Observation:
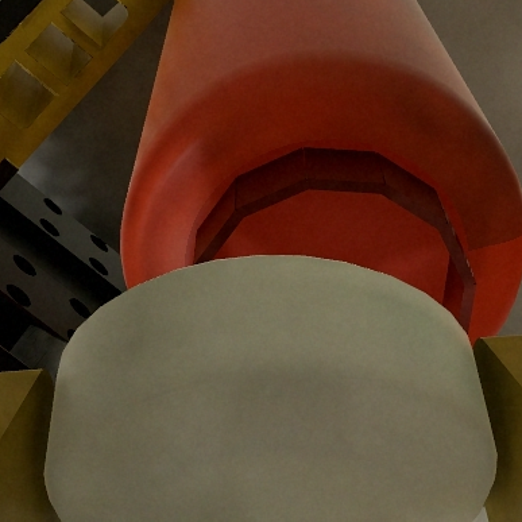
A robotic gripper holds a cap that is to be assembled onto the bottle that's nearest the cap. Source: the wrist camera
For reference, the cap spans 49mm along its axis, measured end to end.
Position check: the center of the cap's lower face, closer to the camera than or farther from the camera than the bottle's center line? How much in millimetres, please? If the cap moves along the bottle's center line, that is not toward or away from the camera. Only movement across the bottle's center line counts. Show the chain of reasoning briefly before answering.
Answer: Leading end at (266, 380), bottle at (331, 306)
Gap along the axis ≈ 21.8 mm
Pushed straight on, it lands at (263, 266)
Its miss has a component of 45.3 px closer to the camera
Scale that way ≈ 7.31 px/mm
Offset = 45.3 / 7.31 = 6.2 mm
Final answer: Closer, 6.2 mm

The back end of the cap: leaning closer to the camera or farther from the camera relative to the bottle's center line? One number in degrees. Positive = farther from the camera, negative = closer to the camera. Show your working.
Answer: Leading end at (266, 380)
10 mm back along its center line: (270, 476)
If it were straight, that would be at (267, 449)
The difference has a component of 31.9 px farther from the camera
At about 9.05 px/mm, that's 31.9 / 9.05 = 3.5 mm
Its back end leans asin(3.5 / 10) = 20° that way, so its leading end points closer to the camera
Final answer: 20

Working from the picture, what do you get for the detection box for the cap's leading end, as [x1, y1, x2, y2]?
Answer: [58, 245, 473, 483]

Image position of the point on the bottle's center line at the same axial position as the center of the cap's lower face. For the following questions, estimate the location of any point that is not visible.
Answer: (346, 426)
